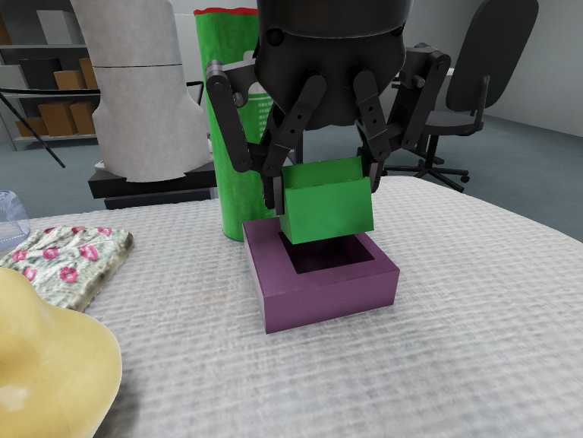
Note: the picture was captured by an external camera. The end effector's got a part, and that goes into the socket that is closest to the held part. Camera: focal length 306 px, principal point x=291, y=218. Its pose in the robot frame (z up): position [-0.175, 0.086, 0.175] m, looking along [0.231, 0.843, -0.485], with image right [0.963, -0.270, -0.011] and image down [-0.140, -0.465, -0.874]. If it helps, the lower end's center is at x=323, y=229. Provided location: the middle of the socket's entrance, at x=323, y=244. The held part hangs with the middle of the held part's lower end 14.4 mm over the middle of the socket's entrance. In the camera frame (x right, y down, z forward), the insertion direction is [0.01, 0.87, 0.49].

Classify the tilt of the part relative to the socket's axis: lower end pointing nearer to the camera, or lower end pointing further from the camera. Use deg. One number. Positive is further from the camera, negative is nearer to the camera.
-18
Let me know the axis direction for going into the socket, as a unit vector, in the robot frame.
[0.00, 0.00, -1.00]
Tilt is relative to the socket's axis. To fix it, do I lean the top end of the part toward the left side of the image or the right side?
Right side
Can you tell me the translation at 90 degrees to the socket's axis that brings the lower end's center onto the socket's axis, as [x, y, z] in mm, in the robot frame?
[0.5, -0.3, 0.0]
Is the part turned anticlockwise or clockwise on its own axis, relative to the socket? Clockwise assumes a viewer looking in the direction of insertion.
clockwise
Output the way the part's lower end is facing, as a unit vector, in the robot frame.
[0.03, -0.34, -0.94]
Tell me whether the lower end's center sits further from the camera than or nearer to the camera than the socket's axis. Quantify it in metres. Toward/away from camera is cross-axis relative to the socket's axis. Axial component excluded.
further, 0.0001 m
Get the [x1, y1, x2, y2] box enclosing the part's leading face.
[280, 218, 374, 244]
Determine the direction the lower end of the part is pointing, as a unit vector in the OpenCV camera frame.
[0.13, 0.98, 0.17]
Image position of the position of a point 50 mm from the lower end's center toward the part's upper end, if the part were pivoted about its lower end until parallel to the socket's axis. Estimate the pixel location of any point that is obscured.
x=325, y=170
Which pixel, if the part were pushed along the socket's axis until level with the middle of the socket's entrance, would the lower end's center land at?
x=322, y=244
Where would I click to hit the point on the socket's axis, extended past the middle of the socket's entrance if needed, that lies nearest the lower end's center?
x=323, y=229
